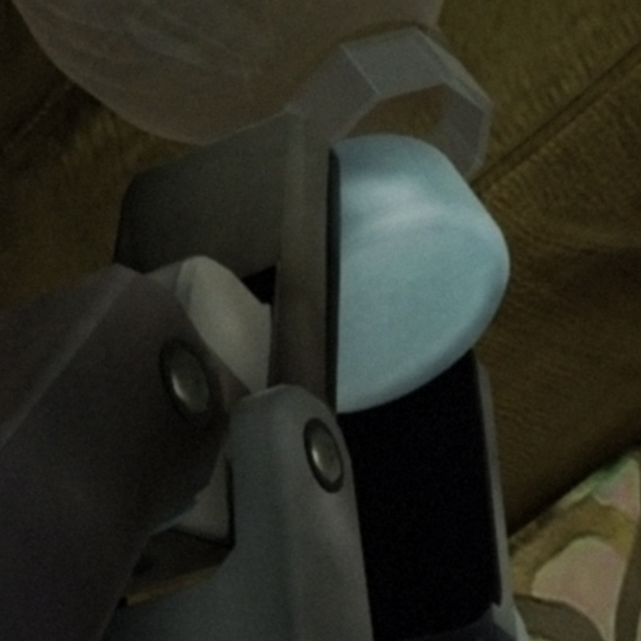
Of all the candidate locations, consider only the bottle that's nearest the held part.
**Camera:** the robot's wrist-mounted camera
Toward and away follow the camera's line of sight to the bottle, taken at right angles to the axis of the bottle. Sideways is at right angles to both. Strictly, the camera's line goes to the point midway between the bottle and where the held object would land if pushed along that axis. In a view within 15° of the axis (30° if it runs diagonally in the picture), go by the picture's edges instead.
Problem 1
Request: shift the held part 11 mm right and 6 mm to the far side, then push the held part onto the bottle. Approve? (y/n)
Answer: Yes. It's already straight, so go ahead.
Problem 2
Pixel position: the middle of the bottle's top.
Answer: (403, 160)
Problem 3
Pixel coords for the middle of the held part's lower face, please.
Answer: (337, 241)
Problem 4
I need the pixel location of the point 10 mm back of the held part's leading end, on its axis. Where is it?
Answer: (376, 303)
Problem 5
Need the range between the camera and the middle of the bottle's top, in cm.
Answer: 16.1 cm
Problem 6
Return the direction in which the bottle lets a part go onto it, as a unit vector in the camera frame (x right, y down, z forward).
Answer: [-0.42, -0.69, 0.60]
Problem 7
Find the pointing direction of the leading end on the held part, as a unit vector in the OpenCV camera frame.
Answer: [-0.41, -0.69, 0.60]
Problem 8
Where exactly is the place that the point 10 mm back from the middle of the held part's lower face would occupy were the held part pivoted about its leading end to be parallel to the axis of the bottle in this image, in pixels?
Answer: (378, 303)
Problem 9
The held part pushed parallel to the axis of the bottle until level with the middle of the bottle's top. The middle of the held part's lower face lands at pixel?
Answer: (303, 189)
